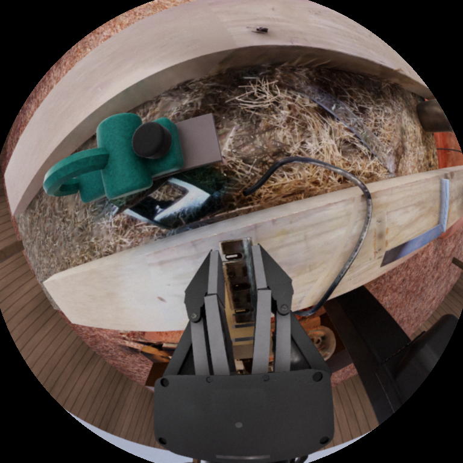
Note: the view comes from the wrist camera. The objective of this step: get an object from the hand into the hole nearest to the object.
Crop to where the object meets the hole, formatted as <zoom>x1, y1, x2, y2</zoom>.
<zoom>150, 230, 300, 380</zoom>
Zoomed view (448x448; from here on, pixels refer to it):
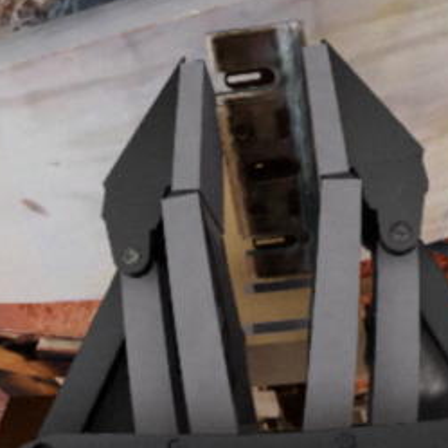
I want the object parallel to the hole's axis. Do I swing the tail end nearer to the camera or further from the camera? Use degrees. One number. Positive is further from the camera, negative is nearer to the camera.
-10
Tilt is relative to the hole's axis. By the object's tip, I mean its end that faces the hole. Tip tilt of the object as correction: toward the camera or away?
As correction, the tip should be tilted 10° away from the camera.
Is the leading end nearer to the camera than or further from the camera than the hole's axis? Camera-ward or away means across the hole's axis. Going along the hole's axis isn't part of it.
Nearer
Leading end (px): [291, 274]
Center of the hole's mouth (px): [293, 284]
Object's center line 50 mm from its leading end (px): [271, 136]
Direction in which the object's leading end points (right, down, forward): [0.15, 0.98, 0.13]
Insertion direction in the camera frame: [0.15, 0.94, 0.30]
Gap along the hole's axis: 8.8 mm
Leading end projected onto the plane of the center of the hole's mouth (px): [294, 290]
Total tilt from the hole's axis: 10°
